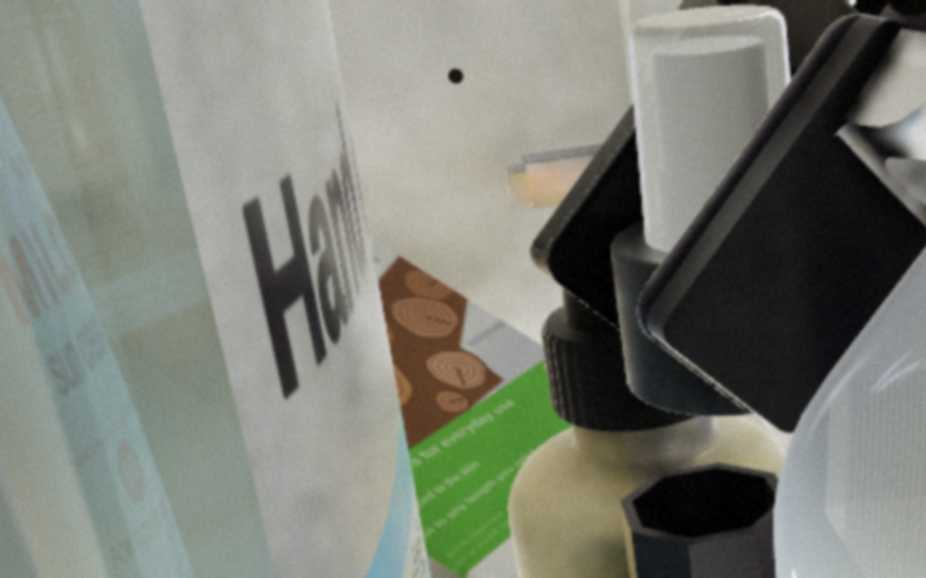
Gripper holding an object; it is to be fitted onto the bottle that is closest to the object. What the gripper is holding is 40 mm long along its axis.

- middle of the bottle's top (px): (704, 501)
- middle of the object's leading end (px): (735, 373)
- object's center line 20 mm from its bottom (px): (721, 206)
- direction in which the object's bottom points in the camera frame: [0.10, 0.89, 0.44]
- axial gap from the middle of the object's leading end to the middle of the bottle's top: 14.2 mm
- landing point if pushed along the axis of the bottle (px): (744, 480)

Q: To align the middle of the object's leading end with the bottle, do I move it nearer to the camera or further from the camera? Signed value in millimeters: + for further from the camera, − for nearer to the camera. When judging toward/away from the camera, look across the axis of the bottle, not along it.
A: -4.5

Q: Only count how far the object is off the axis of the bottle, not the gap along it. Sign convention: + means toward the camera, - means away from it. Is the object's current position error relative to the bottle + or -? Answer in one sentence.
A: The error is -.
